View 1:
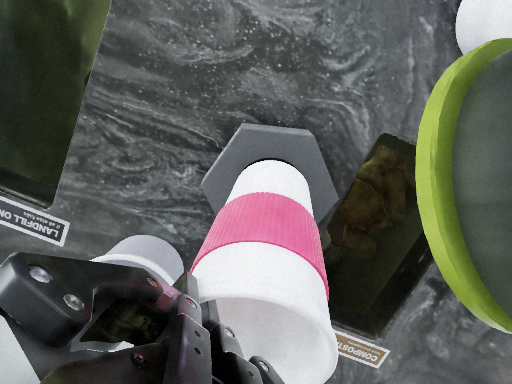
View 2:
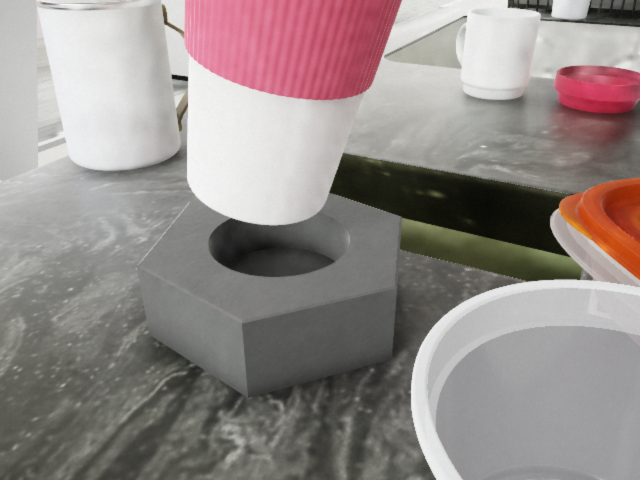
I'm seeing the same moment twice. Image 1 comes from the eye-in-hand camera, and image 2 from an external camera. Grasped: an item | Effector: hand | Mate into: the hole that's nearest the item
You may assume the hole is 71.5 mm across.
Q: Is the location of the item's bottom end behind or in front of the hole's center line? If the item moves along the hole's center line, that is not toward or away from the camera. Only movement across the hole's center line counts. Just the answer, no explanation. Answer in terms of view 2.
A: behind
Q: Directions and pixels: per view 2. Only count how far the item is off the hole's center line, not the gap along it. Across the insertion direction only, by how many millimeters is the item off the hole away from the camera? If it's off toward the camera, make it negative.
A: +1.5 mm
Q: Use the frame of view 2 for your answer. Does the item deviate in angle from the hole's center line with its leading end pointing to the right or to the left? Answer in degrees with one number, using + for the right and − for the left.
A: -11.8
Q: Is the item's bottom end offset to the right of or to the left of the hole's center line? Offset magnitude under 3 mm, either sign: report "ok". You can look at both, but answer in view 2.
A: left
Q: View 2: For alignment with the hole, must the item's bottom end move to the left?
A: no
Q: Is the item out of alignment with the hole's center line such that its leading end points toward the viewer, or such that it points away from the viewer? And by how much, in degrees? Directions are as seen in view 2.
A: away, 8.6°
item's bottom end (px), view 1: (271,192)
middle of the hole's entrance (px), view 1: (270,192)
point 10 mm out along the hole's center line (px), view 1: (270,195)
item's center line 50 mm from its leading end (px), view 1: (266,225)
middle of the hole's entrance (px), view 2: (279,238)
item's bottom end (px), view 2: (257,185)
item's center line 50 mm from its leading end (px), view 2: (275,88)
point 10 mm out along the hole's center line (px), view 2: (278,221)
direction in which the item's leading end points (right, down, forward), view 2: [-0.22, 0.78, 0.58]
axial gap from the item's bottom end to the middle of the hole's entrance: 29.1 mm
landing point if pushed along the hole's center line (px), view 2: (261,238)
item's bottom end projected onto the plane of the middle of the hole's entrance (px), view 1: (270,183)
